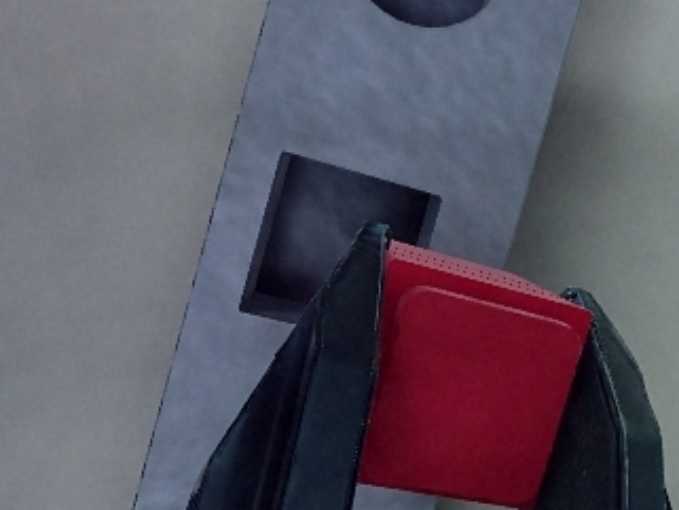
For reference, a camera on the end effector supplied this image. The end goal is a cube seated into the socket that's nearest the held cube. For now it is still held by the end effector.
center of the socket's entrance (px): x=342, y=252
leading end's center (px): x=418, y=331
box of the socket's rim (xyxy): [237, 150, 442, 349]
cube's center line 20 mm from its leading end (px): x=440, y=358
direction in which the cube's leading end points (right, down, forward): [-0.30, -0.12, 0.95]
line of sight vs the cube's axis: 17°

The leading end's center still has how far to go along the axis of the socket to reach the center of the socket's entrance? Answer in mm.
Unclear when looking along the axis: probably 6 to 22 mm. A look from the side would settle it.
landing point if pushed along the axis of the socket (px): x=413, y=318
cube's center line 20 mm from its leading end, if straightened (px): x=428, y=358
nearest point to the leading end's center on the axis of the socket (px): x=341, y=260

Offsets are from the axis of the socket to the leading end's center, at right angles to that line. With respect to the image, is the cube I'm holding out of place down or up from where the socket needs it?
down

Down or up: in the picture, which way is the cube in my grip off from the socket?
down

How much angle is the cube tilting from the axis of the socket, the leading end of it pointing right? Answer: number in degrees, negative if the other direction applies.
-6

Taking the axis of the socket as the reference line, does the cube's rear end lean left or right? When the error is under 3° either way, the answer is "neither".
right

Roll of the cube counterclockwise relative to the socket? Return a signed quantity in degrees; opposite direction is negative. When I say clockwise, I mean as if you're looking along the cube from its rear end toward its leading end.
-1

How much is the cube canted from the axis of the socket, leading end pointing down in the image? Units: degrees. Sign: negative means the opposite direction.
-1

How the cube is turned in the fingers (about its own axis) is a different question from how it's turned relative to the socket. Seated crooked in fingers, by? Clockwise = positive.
-2°

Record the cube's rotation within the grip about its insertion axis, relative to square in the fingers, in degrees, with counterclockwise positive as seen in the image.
+2°
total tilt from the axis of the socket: 6°
